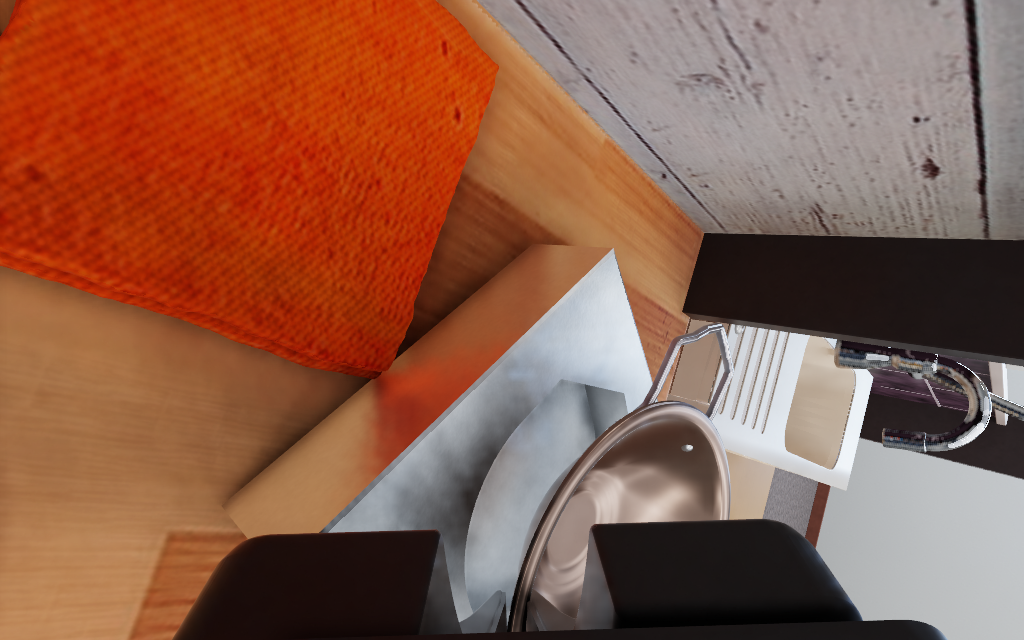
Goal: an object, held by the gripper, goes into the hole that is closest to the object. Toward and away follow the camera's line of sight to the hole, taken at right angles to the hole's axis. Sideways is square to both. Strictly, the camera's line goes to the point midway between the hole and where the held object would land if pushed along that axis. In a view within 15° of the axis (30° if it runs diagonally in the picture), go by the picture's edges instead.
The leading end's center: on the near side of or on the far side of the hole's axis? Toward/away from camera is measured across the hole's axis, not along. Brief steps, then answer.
Leading end at (570, 529), hole at (562, 510)
Gap along the axis ≈ 3.4 mm
Pushed straight in, it lands at (562, 525)
Its miss has a component of 6.0 px to the far side
Scale that way ≈ 1.66 px/mm
Offset = 6.0 / 1.66 = 3.6 mm
Answer: far side
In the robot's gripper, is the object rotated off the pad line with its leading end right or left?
left
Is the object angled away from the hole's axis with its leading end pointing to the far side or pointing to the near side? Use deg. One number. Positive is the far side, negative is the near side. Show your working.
If it were straight, the object would be seen about 58° from end-on
It's seen about 54° from end-on
Its rear end leans 58 - 54 = 4° to the near side, so its leading end points to the far side
Answer: 4
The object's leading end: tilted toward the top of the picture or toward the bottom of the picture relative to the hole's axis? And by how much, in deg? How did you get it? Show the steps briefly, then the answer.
Leading end at (570, 529)
10 mm back along its center line: (592, 542)
If it were straight, that would be at (594, 542)
The difference has a component of 0.8 px toward the bottom of the picture
At about 3.21 px/mm, that's 0.8 / 3.21 = 0.2 mm
Its rear end leans asin(0.2 / 10) = 1° that way, so its leading end points toward the top of the picture
Answer: up, 1°
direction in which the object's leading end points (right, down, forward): [-0.64, -0.12, 0.75]
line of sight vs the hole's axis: 56°
